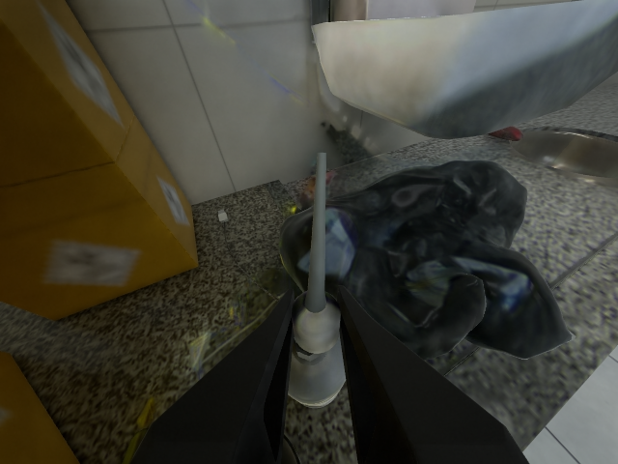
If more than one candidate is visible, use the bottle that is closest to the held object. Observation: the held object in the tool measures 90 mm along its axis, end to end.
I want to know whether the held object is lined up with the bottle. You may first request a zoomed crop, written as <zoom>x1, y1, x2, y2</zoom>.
<zoom>210, 180, 400, 370</zoom>
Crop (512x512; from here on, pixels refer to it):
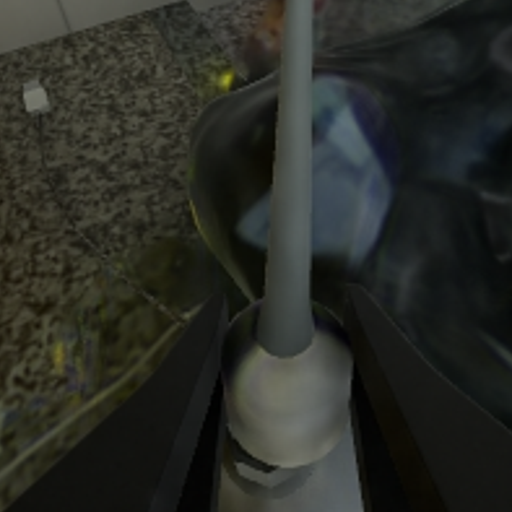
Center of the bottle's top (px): [265, 421]
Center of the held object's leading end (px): [287, 402]
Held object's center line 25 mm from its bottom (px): [285, 325]
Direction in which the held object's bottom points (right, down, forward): [0.04, 0.83, 0.55]
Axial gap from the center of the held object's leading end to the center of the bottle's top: 11.5 mm
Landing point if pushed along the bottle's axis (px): [288, 419]
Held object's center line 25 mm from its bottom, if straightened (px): [284, 355]
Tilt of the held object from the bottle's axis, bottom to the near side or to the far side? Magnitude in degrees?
Near side, 13°
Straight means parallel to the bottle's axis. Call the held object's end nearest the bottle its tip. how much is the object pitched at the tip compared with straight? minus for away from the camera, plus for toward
+13°
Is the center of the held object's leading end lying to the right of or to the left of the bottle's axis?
Right
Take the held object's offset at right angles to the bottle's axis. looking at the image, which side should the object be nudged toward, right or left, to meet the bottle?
left
